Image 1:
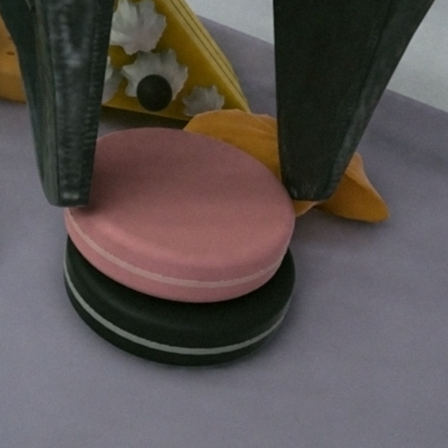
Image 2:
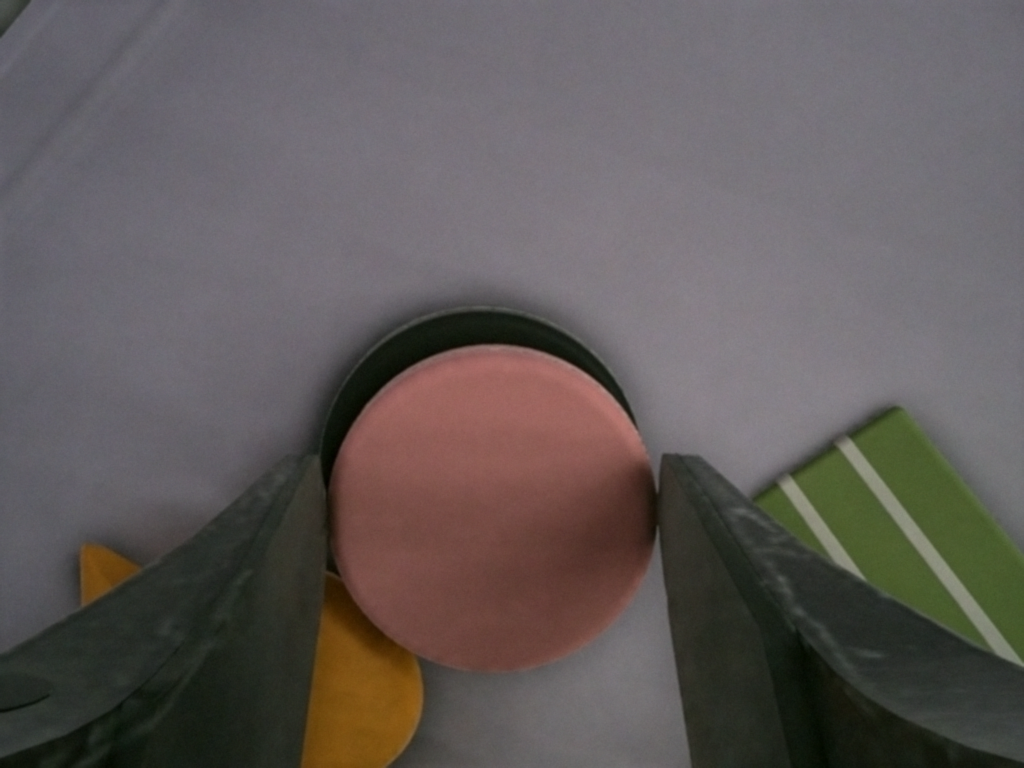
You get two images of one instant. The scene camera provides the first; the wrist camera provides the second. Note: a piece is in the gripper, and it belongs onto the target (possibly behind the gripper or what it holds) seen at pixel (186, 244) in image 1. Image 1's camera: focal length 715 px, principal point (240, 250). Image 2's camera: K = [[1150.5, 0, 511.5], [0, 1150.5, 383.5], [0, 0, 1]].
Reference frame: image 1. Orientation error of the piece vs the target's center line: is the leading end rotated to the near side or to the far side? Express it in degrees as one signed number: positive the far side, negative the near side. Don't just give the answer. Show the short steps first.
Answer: If it were straight, the piece would be seen about 52° from end-on
It's seen about 53° from end-on
Its back end leans 53 - 52 = 1° to the far side, so its leading end points to the near side
Answer: -1
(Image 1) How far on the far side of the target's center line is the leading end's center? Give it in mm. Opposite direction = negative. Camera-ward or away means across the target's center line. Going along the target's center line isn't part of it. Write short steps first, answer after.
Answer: Image 1: leading end at (176, 229), target at (186, 244)
Image 2: leading end at (493, 497), target at (481, 476)
Let g be the gap along the axis, d the offset away from image 1's camera, and s the offset to the right in image 1
s ≈ -2.7 mm
In image 1 it looks 2.4 mm out along the axis: 0.78 g + 0.62 d + 0.01 s = 2.4
In image 2 it looks 2.9 mm out along the axis: 0.26 g + 0.89 d - 0.39 s = 2.9
Solving: g = 1.9 mm, d = 1.5 mm
Answer: 1.5
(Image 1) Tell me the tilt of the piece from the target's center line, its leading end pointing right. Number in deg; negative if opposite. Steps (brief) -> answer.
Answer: Leading end at (176, 229)
10 mm back along its center line: (186, 189)
If it were straight, that would be at (185, 189)
The difference has a component of 0.8 px right
At about 5.19 px/mm, that's 0.8 / 5.19 = 0.2 mm
Its back end leans asin(0.2 / 10) = 1° that way, so its leading end points left
Answer: -1
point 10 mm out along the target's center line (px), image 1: (196, 205)
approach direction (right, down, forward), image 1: [-0.23, 0.75, 0.61]
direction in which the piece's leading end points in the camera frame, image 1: [-0.25, 0.76, 0.60]
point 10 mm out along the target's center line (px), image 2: (480, 495)
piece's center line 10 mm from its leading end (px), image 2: (492, 518)
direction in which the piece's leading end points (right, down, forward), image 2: [0.00, -0.19, 0.98]
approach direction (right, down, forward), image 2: [-0.02, -0.18, 0.98]
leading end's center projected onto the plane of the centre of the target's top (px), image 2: (493, 493)
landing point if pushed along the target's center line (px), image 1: (174, 236)
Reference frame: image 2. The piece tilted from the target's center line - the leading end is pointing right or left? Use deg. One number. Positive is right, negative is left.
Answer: 1
